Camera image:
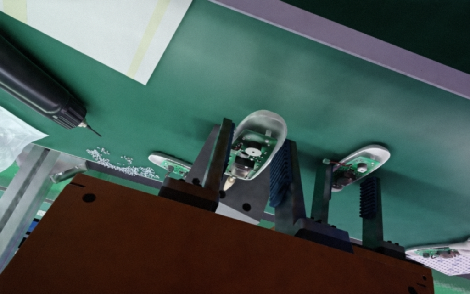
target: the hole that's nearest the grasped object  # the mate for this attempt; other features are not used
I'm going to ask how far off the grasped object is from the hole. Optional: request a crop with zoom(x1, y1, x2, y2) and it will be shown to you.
zoom(170, 130, 270, 230)
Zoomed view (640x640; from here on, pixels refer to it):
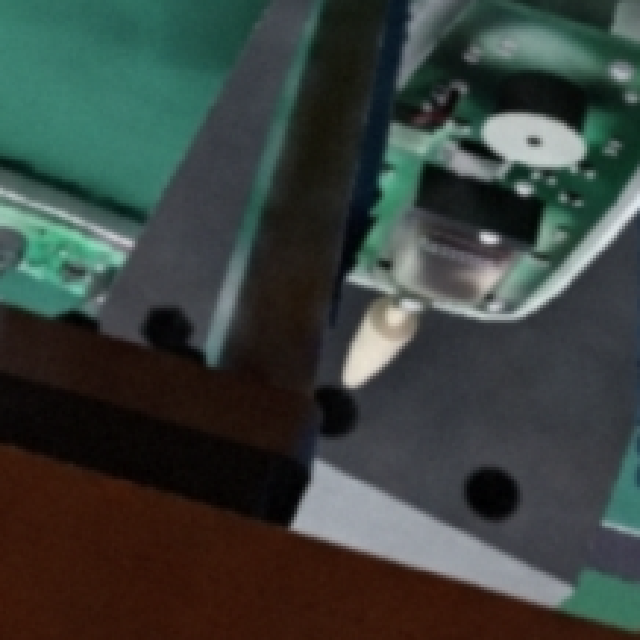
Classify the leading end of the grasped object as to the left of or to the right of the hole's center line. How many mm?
Right, 1.0 mm
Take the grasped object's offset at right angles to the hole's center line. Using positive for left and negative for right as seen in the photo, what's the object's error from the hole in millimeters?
-1.0 mm
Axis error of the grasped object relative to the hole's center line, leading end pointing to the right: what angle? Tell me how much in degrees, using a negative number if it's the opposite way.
0
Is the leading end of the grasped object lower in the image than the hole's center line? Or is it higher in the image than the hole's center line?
Higher
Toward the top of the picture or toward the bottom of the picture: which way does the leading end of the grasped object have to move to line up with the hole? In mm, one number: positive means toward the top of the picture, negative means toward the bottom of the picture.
-1.7
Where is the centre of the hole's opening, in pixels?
[329, 411]
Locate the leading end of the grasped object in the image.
[352, 378]
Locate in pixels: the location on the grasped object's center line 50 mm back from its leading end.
[445, 243]
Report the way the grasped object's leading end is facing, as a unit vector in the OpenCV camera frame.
[-0.25, 0.45, 0.86]
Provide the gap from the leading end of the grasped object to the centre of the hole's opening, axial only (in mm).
10.3 mm
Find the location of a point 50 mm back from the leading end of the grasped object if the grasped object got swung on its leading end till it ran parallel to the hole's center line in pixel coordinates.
[443, 241]
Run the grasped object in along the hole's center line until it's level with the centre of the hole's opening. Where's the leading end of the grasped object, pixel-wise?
[336, 401]
